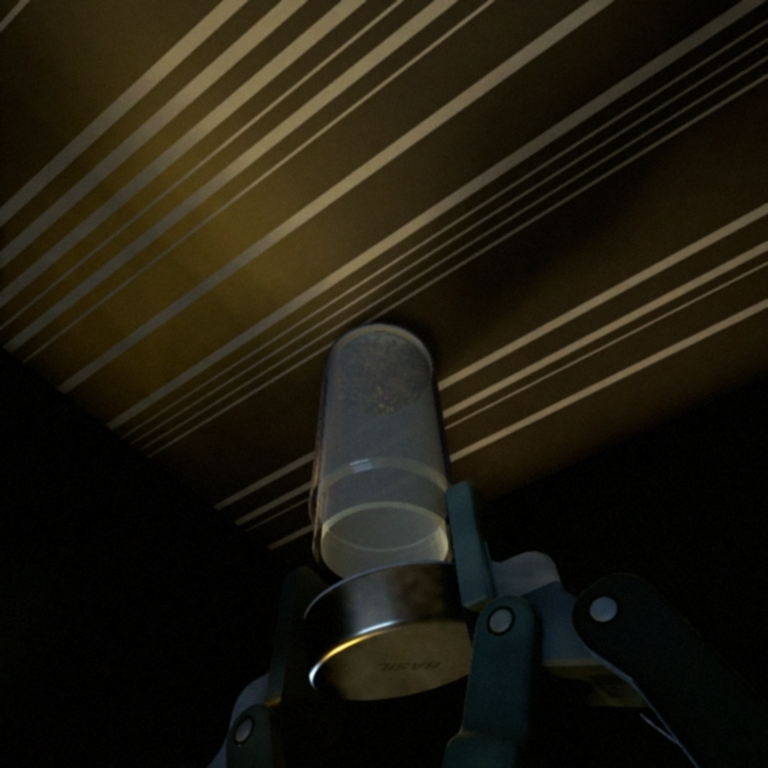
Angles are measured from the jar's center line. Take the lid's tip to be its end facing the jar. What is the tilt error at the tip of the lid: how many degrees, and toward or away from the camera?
8° toward the camera
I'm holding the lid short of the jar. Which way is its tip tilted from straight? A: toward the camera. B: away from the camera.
A
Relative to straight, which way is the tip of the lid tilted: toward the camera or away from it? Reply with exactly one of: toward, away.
toward
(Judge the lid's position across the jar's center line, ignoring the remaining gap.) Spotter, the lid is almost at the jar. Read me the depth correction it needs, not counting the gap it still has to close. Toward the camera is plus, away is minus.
-4.9 mm
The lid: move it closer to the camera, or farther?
Farther
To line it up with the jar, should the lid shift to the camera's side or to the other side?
the other side
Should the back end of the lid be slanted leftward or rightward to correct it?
It should be slanted leftward.
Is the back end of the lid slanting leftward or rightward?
It slants rightward.
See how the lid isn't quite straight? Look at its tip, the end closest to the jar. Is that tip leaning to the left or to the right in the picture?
Left
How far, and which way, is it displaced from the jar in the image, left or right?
2.4 mm right
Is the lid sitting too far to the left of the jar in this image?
No
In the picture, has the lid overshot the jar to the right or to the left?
It has overshot to the right.
